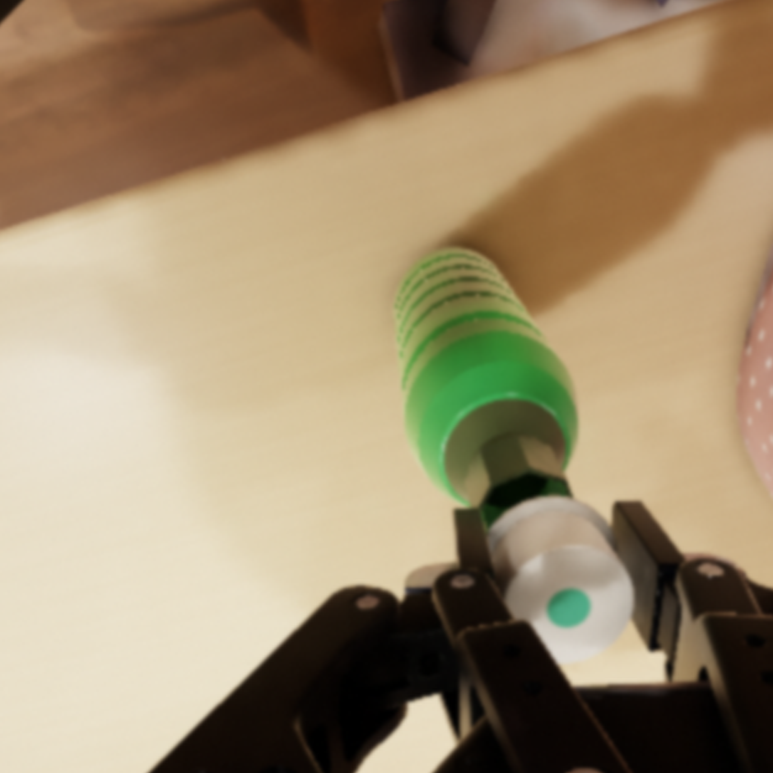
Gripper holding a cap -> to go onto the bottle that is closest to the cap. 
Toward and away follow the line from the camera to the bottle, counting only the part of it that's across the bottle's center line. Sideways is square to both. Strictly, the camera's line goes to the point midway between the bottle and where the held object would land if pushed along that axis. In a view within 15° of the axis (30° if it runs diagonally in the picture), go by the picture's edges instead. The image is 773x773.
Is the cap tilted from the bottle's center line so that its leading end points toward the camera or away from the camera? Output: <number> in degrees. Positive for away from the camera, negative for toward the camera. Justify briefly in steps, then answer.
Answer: If it were straight, the cap would be seen about 39° from end-on
It's seen about 29° from end-on
Its tail end leans 39 - 29 = 10° toward the camera, so its leading end points away from the camera
Answer: 10
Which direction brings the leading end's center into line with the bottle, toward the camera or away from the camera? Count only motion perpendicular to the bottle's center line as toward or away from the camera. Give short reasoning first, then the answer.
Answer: Leading end at x=546, y=561, bottle at x=525, y=515
Gap along the axis ≈ 19.2 mm
Pushed straight on, it lands at x=530, y=520
Its miss has a component of 7.1 px away from the camera
Scale that way ≈ 2.94 px/mm
Offset = 7.1 / 2.94 = 2.4 mm
Answer: toward
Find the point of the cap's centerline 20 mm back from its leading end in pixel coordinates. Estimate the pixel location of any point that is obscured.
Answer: x=565, y=600
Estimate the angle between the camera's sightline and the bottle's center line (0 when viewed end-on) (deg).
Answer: 35 degrees
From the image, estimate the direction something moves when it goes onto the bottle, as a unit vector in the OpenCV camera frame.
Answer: [-0.09, -0.57, 0.82]
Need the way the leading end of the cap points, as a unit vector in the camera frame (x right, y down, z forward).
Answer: [-0.07, -0.41, 0.91]
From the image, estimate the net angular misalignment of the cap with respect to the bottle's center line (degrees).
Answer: 11 degrees
